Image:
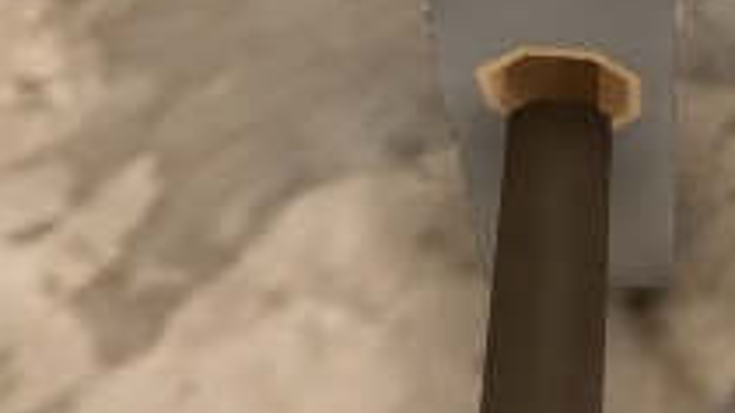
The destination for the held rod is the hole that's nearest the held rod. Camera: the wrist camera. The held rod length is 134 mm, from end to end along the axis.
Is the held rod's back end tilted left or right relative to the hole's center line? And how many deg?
0.3° right

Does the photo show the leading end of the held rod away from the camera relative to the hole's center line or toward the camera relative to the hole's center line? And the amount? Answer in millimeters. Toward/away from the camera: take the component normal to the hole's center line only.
5 mm away

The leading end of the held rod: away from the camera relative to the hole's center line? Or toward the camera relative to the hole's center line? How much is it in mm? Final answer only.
5 mm away

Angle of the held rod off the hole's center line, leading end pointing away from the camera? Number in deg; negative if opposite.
-2.2

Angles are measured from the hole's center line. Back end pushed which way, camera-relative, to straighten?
Toward the camera.

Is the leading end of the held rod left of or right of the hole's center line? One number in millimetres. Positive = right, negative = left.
0

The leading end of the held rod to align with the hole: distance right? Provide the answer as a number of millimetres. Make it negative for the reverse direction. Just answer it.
0
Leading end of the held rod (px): (560, 124)
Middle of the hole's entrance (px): (559, 93)
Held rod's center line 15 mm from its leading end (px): (553, 248)
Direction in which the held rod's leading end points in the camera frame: [0.02, -0.78, 0.62]

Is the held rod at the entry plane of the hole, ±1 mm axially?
Yes
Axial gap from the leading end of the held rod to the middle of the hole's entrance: 0 mm
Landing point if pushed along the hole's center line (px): (561, 121)
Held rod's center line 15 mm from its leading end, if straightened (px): (552, 245)
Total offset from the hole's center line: 5 mm
